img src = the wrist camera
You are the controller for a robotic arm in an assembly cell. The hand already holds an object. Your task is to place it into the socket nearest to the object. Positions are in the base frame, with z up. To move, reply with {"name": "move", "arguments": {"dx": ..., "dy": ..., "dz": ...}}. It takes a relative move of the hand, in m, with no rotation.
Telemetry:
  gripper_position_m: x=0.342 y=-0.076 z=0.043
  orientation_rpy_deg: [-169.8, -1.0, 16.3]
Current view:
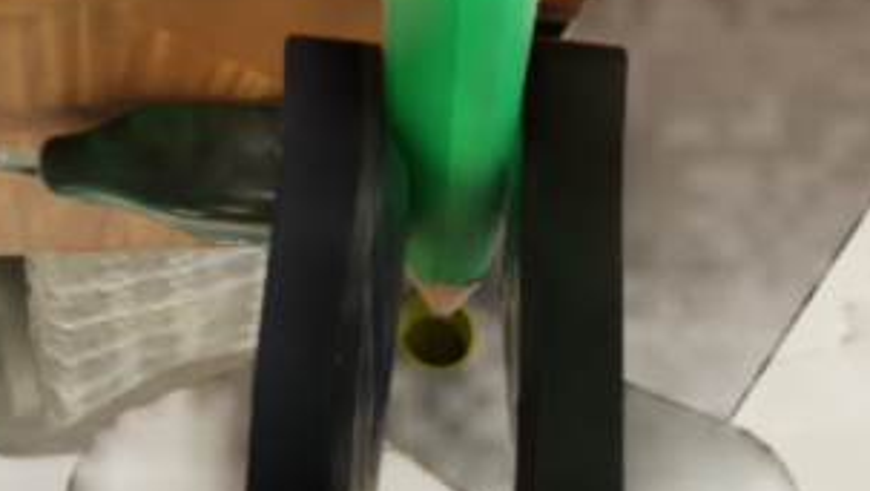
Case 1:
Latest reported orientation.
[-169.8, -1.0, 16.3]
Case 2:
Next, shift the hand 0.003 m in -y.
{"name": "move", "arguments": {"dx": 0.000, "dy": -0.003, "dz": 0.000}}
